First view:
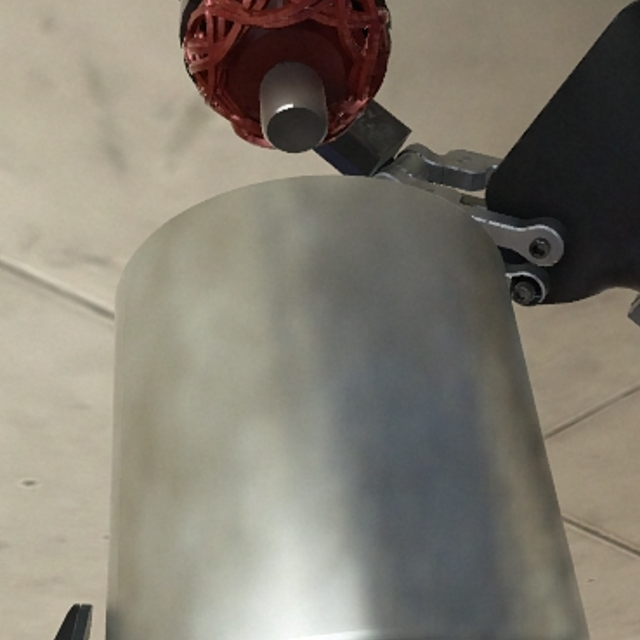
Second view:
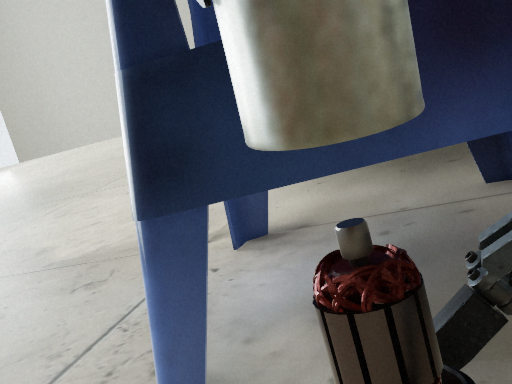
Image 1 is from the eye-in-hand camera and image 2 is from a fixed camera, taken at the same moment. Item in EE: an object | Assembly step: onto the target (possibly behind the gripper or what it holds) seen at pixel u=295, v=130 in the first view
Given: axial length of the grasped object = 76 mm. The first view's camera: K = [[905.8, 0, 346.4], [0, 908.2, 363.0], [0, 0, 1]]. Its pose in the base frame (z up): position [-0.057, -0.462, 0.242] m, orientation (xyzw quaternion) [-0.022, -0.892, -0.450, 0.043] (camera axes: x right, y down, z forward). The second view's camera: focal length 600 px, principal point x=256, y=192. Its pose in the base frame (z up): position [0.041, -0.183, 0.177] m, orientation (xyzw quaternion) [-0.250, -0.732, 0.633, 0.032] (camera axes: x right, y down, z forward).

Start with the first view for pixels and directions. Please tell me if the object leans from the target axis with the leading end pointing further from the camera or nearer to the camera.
nearer

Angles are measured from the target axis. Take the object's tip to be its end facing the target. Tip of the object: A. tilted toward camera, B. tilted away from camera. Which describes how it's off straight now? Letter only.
A

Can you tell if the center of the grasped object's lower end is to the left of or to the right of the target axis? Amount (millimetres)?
0.0 mm

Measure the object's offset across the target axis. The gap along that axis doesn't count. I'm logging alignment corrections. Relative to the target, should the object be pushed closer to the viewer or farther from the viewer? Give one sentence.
It should be pushed closer to the viewer.

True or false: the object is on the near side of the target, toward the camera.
False
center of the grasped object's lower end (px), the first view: x=313, y=308
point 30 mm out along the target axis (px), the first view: x=308, y=258
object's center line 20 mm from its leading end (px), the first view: x=324, y=424
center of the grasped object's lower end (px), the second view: x=333, y=123
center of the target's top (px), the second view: x=349, y=222
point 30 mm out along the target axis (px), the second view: x=328, y=140
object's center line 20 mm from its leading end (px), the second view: x=321, y=63
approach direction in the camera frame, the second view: [0.27, 0.94, 0.20]
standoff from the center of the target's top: 35.7 mm
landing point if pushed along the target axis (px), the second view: x=358, y=224
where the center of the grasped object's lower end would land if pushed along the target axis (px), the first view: x=298, y=153

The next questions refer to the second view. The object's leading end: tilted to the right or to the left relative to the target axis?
left

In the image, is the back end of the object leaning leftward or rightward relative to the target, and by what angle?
Rightward, 3°
